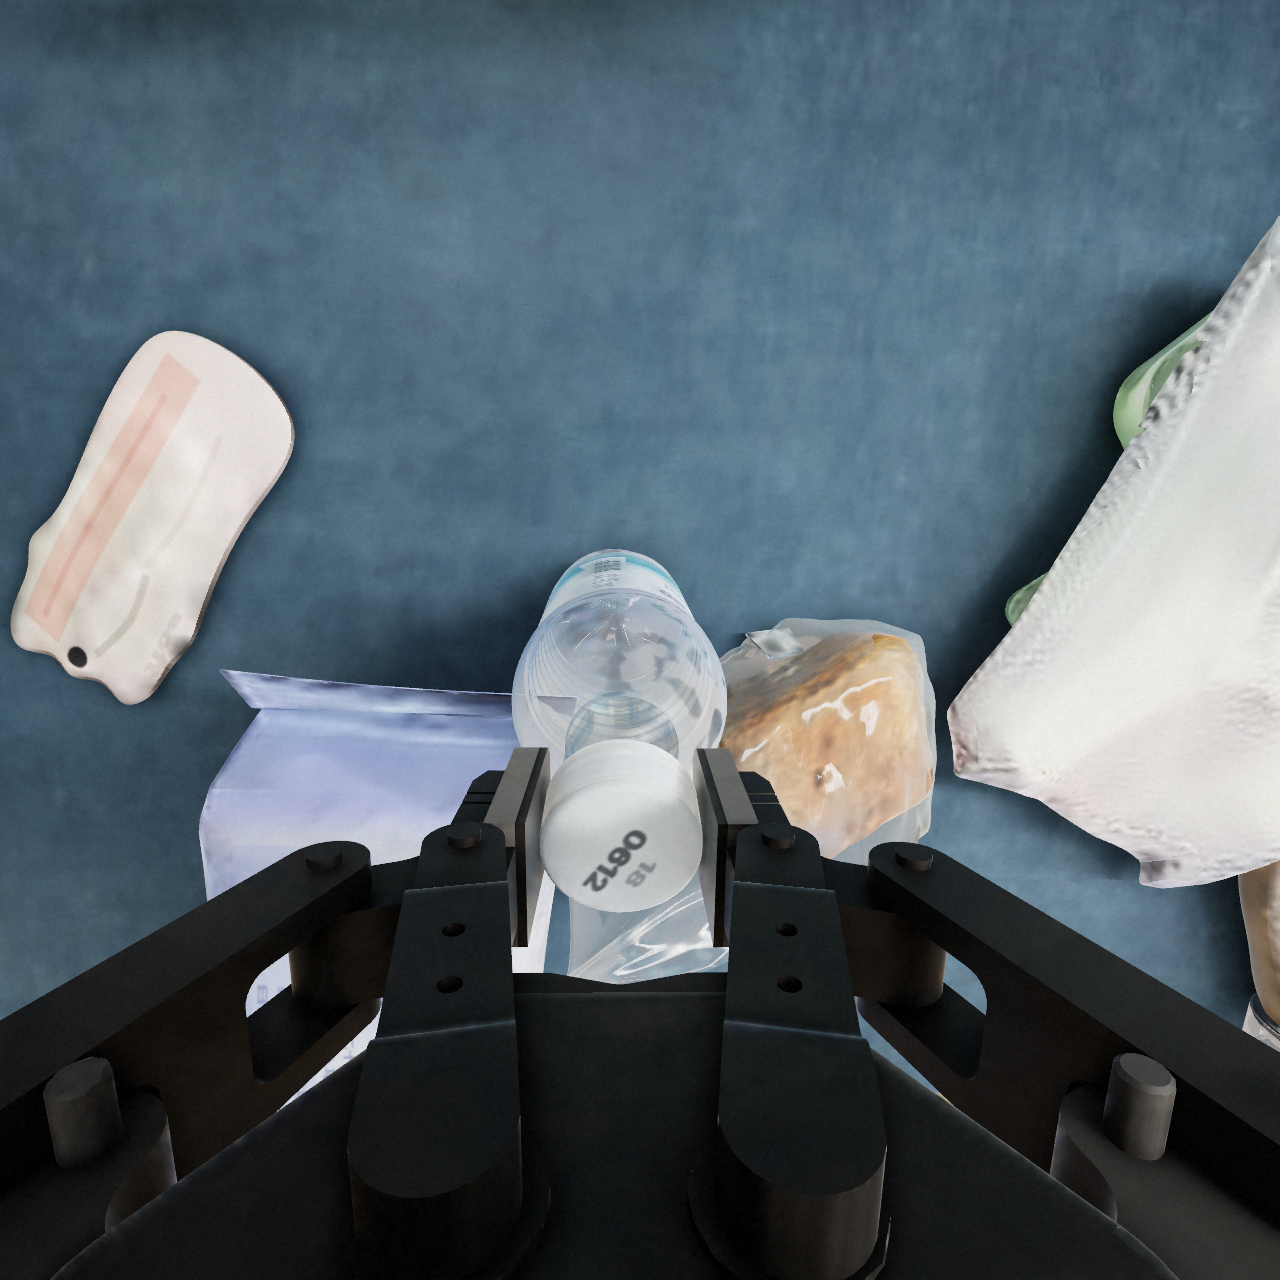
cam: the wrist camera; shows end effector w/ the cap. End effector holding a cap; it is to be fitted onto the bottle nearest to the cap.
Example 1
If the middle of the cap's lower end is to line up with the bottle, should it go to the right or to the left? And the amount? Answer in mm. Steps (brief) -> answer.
Leading end at (621, 800), bottle at (622, 773)
Gap along the axis ≈ 5.7 mm
Pushed straight on, it lands at (620, 788)
Its miss has a component of 2.4 px to the left
Scale that way ≈ 4.75 px/mm
Offset = 2.4 / 4.75 = 0.5 mm
Answer: right, 0.5 mm
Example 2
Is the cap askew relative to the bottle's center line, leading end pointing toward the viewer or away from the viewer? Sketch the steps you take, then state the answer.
Leading end at (621, 800)
10 mm back along its center line: (621, 831)
If it were straight, that would be at (622, 824)
The difference has a component of 7.4 px away from the viewer
At about 4.75 px/mm, that's 7.4 / 4.75 = 1.6 mm
Its tail end leans asin(1.6 / 10) = 9° that way, so its leading end points toward the viewer
Answer: toward
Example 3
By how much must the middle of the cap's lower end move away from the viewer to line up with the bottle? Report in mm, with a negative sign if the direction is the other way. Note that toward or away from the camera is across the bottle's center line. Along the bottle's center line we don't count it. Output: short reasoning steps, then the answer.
Leading end at (621, 800), bottle at (622, 773)
Gap along the axis ≈ 5.7 mm
Pushed straight on, it lands at (620, 788)
Its miss has a component of 14.8 px away from the viewer
Scale that way ≈ 4.38 px/mm
Offset = 14.8 / 4.38 = 3.4 mm
Answer: -3.4
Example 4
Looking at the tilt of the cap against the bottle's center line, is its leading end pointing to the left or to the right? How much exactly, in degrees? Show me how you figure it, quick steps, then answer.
Leading end at (621, 800)
10 mm back along its center line: (621, 831)
If it were straight, that would be at (622, 824)
The difference has a component of 1.1 px to the left
At about 5.24 px/mm, that's 1.1 / 5.24 = 0.2 mm
Its tail end leans asin(0.2 / 10) = 1° that way, so its leading end points to the right
Answer: right, 1°
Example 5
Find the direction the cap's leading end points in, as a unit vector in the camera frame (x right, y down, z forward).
[-0.02, -0.40, 0.92]
